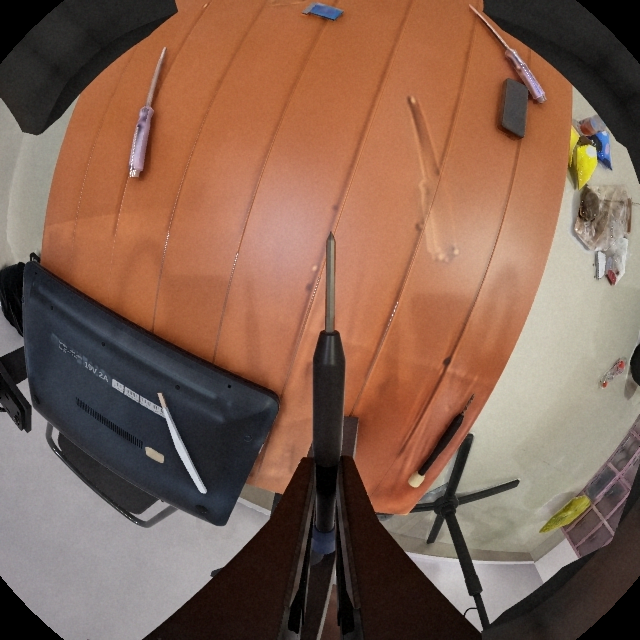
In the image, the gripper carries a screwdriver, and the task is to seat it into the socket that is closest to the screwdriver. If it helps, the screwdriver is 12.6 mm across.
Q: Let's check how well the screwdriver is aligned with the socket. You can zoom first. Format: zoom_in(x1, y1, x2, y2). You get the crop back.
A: zoom_in(260, 480, 380, 600)
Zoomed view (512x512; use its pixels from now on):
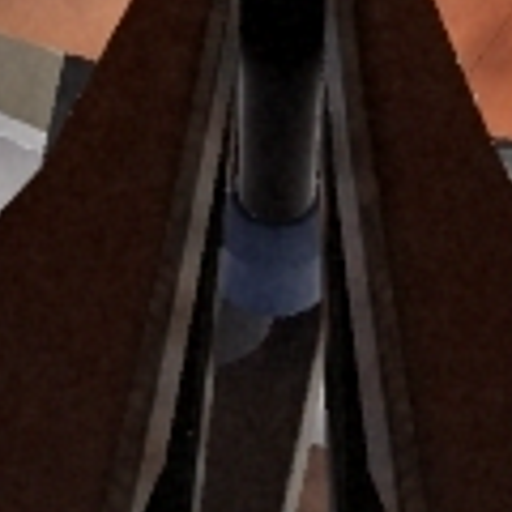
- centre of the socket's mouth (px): (205, 312)
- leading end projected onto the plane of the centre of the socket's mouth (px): (273, 295)
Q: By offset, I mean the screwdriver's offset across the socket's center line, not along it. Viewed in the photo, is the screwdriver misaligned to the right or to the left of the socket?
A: Right
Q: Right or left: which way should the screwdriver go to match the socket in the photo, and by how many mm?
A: Left, 7.5 mm
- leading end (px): (273, 277)
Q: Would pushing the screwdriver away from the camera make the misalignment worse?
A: Yes
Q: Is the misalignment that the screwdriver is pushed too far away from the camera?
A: Yes
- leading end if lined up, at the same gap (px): (204, 294)
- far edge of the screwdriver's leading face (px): (271, 232)
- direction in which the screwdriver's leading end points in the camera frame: [-0.01, 0.97, 0.26]
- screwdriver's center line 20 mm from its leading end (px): (276, 186)
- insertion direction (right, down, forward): [0.00, 0.96, 0.27]
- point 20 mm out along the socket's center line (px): (200, 229)
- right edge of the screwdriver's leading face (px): (331, 275)
